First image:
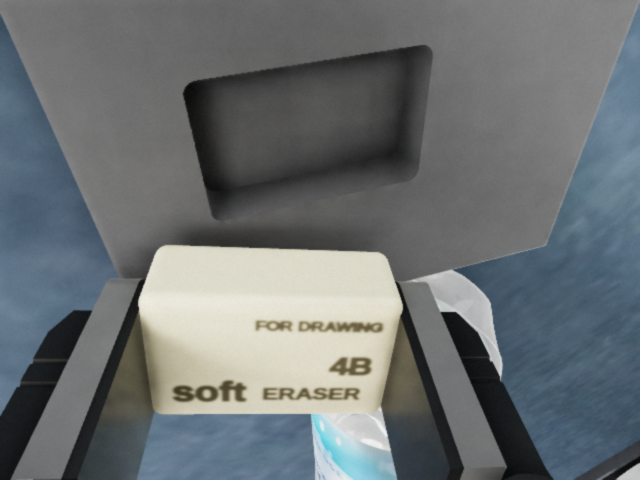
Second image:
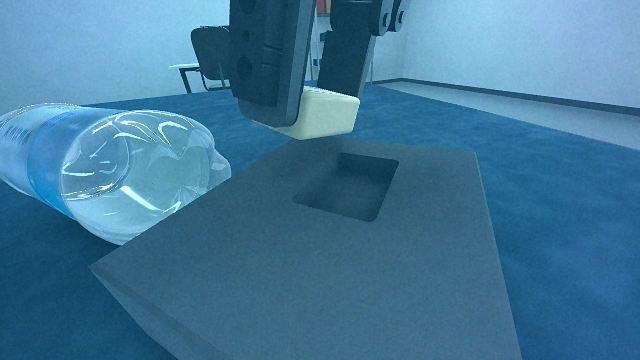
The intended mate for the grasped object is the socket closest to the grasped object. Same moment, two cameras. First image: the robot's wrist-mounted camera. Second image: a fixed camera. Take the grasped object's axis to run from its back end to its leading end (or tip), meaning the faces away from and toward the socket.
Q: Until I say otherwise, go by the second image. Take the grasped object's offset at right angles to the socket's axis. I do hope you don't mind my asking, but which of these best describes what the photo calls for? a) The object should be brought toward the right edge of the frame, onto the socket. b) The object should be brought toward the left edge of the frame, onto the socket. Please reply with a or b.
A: a

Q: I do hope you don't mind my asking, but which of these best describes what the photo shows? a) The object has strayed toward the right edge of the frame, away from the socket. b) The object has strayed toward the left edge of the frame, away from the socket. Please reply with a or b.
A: b

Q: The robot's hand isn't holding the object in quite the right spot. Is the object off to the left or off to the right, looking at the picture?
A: It's off to the left.

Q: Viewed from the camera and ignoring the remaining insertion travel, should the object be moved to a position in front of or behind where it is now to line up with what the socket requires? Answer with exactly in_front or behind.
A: in_front

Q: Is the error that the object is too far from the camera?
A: Yes

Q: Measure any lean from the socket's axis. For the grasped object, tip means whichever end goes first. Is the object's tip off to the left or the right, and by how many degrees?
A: The left, 15°

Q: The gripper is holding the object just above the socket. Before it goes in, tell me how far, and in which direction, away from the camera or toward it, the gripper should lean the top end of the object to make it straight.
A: 6 degrees, toward the camera
